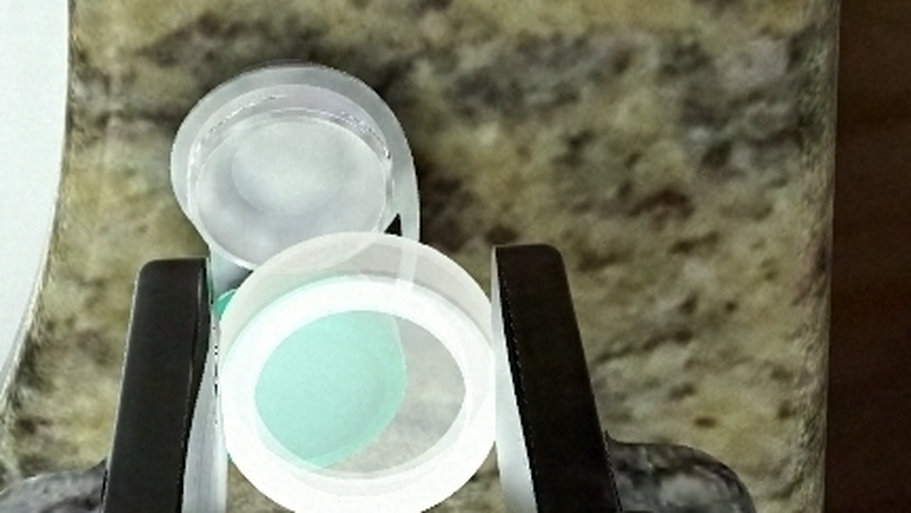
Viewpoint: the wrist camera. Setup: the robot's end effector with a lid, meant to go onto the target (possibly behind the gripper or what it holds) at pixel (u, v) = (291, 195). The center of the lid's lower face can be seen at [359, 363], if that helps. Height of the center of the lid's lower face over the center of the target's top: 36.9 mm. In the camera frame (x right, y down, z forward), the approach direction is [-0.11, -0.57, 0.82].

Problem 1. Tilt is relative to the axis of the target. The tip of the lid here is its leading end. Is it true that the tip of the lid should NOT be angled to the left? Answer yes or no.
no
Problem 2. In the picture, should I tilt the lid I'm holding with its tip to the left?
Yes
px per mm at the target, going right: 7.7
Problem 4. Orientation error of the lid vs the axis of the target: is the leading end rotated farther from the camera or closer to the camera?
farther
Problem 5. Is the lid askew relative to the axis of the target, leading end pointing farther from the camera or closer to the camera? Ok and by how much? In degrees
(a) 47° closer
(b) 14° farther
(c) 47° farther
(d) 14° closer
b
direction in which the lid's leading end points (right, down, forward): [-0.04, -0.35, 0.93]
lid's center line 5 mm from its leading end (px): [359, 386]
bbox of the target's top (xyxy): [187, 110, 394, 275]
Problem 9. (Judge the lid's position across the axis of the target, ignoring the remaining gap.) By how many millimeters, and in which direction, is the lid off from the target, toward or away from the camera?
4.0 mm toward the camera
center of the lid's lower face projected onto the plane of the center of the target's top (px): [333, 166]
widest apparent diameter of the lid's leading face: 291 px
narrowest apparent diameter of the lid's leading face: 256 px
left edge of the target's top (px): [187, 207]
